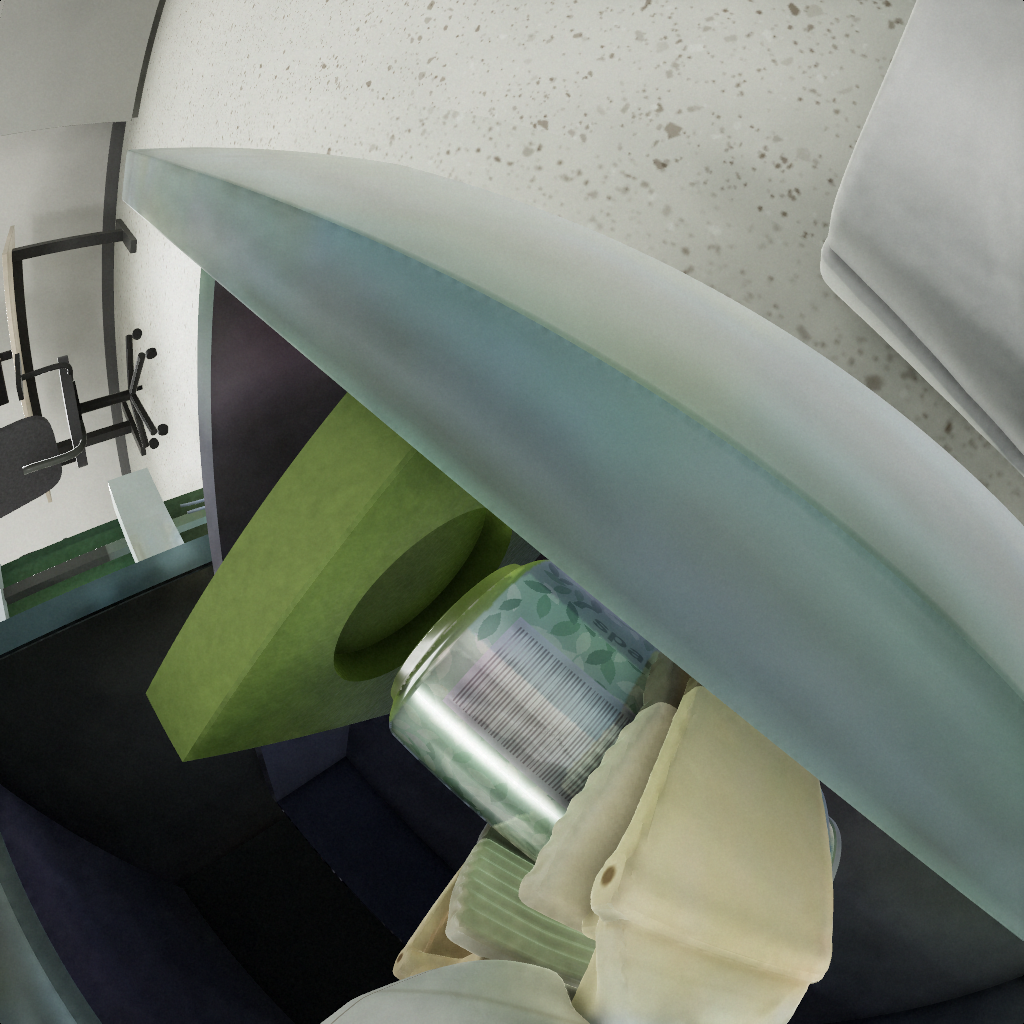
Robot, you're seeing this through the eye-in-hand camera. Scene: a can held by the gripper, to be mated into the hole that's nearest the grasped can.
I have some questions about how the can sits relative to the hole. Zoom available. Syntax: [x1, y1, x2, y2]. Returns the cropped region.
[280, 390, 750, 860]
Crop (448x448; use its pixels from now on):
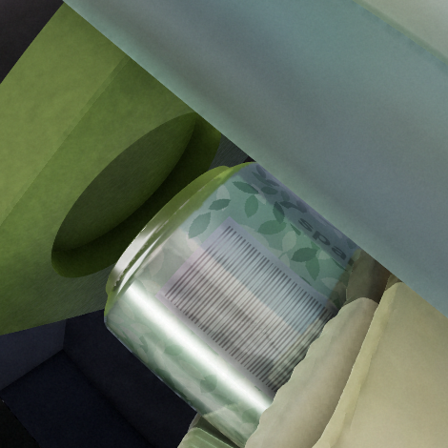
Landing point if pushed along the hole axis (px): [141, 203]
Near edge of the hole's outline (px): [108, 164]
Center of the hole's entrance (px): [142, 200]
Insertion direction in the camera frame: [-0.71, -0.61, 0.35]

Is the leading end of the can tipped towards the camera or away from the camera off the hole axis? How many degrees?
Towards, 4.2°

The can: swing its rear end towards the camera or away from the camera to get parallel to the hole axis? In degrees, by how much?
Towards, 4.2°
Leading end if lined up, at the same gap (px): [169, 228]
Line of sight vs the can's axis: 78.4°
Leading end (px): [167, 230]
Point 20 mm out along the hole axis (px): [189, 247]

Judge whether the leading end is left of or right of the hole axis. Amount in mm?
Left, 1.0 mm
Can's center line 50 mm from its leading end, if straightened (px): [295, 350]
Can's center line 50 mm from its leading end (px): [297, 345]

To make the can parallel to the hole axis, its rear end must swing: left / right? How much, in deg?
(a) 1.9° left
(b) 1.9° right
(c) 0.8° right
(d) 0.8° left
a
